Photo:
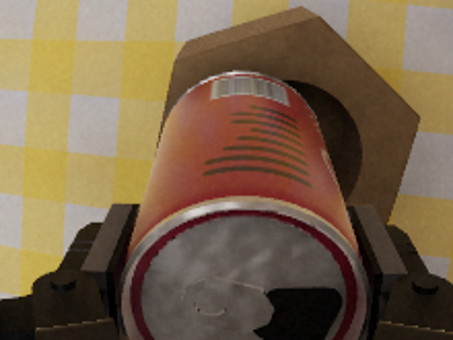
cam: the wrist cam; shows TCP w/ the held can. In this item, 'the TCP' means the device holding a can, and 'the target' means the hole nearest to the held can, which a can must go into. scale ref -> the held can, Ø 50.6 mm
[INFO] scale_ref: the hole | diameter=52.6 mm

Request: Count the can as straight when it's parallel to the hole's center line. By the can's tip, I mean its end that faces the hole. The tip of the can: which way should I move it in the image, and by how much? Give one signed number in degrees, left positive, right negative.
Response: 1.5°

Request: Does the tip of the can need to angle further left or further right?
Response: Further left

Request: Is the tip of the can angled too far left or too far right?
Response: Too far right

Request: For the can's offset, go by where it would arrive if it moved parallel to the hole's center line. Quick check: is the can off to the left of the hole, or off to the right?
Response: It's off to the left.

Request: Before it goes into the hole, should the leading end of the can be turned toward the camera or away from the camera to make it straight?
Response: away

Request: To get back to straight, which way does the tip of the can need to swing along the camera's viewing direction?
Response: Away from the camera

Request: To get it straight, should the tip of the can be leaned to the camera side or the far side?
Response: Lean it 6.5° to the far side.

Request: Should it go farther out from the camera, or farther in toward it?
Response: Farther out from the camera, 8 mm.

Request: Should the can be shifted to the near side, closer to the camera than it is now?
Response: No
